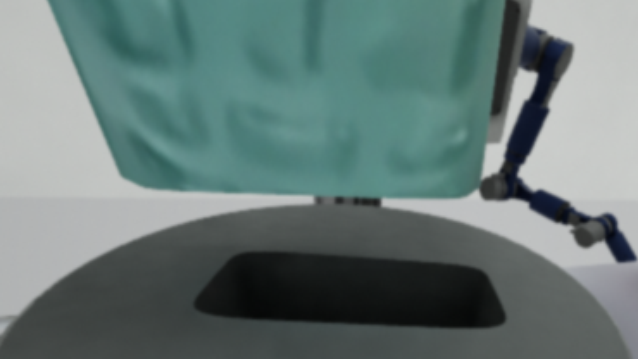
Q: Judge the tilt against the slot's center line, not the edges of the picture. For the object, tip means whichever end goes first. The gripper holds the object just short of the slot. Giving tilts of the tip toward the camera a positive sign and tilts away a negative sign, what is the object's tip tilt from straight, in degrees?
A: -2°
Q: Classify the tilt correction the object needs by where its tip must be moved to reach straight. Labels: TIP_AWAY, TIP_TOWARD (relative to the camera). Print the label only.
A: TIP_TOWARD
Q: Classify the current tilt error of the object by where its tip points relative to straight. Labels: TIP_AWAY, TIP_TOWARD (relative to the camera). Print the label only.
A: TIP_AWAY
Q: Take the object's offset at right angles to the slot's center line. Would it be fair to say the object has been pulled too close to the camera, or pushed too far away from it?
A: pushed
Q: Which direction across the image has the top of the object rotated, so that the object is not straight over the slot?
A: Left
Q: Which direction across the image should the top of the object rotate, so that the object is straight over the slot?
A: Right
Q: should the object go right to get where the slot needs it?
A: yes
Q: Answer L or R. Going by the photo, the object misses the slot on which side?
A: L
